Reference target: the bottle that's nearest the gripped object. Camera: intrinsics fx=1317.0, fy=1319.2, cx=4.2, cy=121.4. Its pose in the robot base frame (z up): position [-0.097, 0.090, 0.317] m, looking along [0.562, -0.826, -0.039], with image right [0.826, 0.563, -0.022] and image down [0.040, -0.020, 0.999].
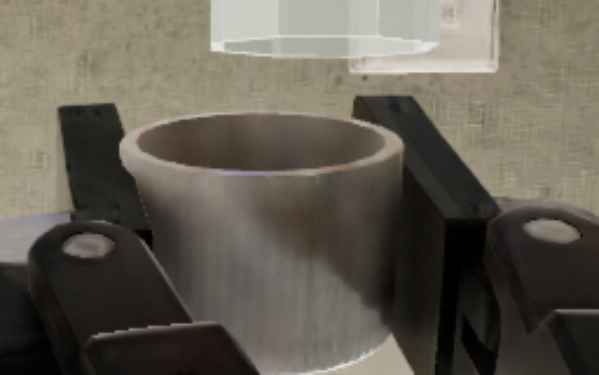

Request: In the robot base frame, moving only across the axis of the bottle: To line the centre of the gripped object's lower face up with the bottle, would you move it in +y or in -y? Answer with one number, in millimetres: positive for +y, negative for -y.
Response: 3.6
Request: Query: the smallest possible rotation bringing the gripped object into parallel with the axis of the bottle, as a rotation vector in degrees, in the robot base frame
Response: [-11, -11, 0]
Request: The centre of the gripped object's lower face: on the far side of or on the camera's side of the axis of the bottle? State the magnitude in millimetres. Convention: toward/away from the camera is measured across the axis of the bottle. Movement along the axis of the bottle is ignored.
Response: Can't tell exactly from this view: somewhere between 12.0 mm to the camera's side and 0.0 mm. A closer look or another angle would help.
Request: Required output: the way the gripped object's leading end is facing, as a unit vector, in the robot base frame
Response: [-0.19, 0.19, -0.96]
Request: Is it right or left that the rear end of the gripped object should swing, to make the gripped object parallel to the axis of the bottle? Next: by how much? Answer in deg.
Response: 0°
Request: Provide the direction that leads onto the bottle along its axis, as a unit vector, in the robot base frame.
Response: [0.00, 0.00, -1.00]
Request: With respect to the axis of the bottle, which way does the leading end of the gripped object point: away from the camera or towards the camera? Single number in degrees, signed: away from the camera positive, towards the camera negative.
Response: -16
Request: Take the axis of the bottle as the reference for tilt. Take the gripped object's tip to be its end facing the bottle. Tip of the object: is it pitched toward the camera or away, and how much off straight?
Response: Toward, 16°
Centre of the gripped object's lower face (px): (259, 137)
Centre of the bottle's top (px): (319, 47)
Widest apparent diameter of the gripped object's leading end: 284 px
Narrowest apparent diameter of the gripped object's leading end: 67 px
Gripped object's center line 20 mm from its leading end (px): (256, 302)
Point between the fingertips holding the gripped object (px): (228, 172)
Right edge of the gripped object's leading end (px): (404, 140)
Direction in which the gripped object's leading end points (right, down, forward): [-0.03, -0.97, -0.23]
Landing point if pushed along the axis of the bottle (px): (260, 45)
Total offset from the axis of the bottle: 6.9 mm
